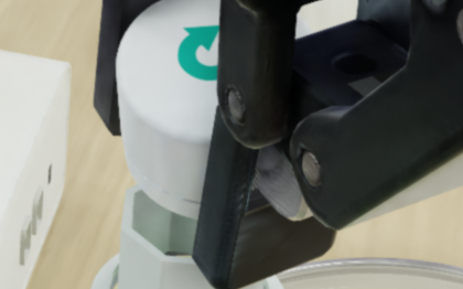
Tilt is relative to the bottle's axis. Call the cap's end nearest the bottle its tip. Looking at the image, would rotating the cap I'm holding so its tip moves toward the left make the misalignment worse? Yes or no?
No
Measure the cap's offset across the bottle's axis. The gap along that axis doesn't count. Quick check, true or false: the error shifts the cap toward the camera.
False
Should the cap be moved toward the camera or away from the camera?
toward the camera
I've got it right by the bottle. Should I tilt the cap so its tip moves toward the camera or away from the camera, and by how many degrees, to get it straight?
Tip toward the camera, 16°
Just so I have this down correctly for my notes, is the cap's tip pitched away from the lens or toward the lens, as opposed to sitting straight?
Away
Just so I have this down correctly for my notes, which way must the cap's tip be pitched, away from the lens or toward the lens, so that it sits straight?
Toward
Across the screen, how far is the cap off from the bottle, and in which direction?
3 mm to the right
